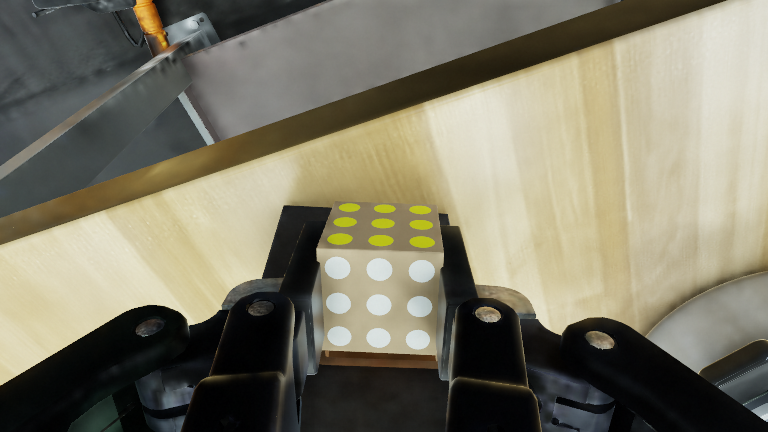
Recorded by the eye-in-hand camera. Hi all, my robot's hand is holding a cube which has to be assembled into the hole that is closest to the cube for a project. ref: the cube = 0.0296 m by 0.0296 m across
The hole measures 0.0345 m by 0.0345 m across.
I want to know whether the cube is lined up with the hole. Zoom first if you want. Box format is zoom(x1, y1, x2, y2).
zoom(200, 82, 550, 432)
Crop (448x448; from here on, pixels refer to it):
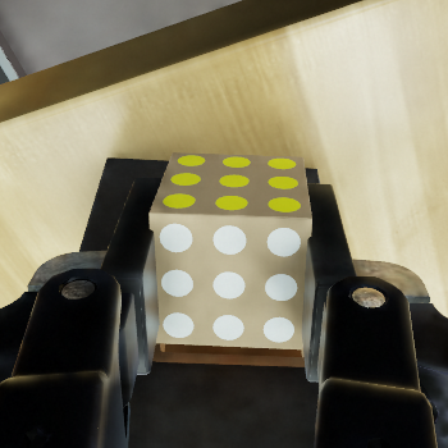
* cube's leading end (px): [232, 303]
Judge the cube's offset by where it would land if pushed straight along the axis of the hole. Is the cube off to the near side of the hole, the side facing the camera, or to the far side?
near
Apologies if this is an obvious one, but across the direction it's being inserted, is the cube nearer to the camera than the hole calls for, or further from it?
nearer
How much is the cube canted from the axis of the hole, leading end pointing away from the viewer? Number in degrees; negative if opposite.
-10
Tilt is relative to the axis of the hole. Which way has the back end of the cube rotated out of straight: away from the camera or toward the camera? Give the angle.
Away from the camera, 10°
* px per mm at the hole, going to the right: 4.2
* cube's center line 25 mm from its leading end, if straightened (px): [241, 213]
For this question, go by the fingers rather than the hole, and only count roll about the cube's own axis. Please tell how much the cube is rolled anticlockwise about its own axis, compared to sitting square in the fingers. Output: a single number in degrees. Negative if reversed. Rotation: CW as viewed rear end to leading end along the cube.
-1
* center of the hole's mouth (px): [238, 296]
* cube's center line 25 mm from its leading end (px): [233, 201]
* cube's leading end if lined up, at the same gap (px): [241, 276]
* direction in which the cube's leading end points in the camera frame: [-0.02, 0.92, 0.40]
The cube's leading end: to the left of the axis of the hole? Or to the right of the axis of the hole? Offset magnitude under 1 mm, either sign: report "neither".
left
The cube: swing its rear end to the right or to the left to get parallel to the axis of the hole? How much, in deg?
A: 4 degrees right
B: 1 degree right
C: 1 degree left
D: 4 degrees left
A
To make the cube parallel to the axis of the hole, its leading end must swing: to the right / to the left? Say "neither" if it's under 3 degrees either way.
left
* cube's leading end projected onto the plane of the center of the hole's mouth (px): [230, 322]
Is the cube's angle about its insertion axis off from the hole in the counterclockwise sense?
No.
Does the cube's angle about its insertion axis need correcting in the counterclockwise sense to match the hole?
Yes.
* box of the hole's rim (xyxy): [159, 244, 320, 357]
